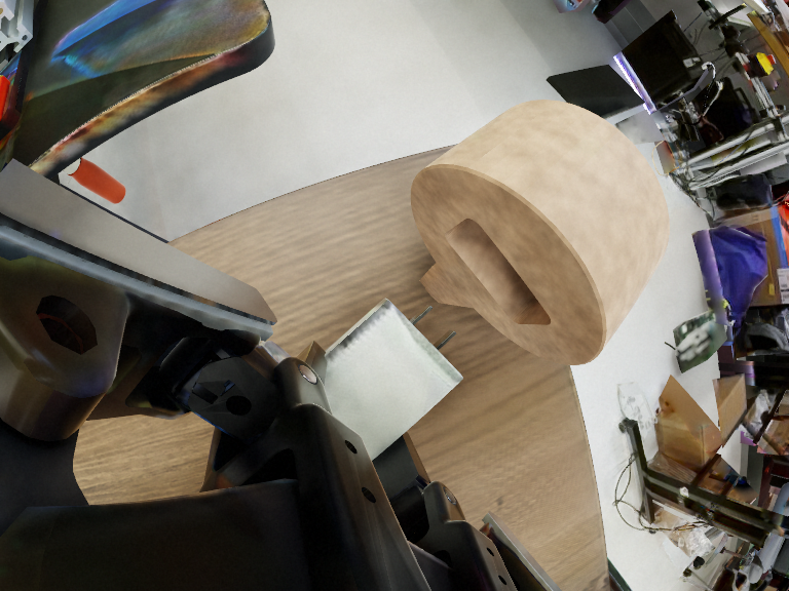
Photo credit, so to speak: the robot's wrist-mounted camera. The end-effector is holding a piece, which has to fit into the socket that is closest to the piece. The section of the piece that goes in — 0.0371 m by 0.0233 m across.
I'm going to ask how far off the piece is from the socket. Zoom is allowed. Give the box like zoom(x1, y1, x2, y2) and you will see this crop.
zoom(260, 140, 580, 460)
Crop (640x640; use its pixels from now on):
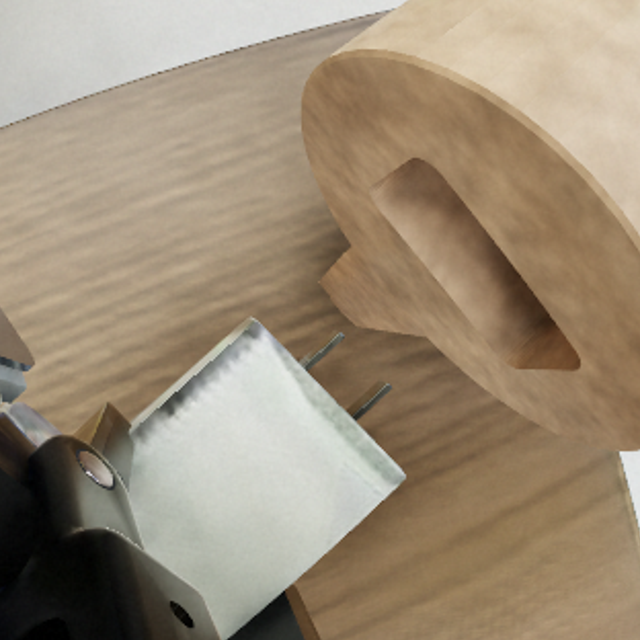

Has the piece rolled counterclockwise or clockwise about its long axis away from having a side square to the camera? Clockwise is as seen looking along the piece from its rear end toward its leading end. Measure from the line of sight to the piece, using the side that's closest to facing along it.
Clockwise

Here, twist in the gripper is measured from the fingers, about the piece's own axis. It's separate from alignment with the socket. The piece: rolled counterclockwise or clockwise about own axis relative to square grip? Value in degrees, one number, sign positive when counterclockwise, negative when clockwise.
7

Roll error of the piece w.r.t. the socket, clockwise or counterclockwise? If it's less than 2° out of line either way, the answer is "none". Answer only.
none

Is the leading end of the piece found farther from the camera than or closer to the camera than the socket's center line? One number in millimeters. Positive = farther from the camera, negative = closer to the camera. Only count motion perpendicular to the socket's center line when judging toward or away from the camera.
25.3

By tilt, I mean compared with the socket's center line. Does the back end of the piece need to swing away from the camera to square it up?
No

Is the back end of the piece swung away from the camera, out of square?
Yes
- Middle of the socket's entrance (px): (471, 274)
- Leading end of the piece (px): (363, 358)
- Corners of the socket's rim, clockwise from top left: (363, 191), (421, 150), (590, 371), (506, 368)
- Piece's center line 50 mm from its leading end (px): (154, 548)
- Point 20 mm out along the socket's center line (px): (375, 366)
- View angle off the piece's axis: 83°
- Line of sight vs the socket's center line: 66°
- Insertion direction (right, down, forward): [0.74, -0.65, 0.17]
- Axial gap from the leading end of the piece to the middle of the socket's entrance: 14.5 mm
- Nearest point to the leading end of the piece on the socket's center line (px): (403, 340)
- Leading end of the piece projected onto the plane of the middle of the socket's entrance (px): (420, 304)
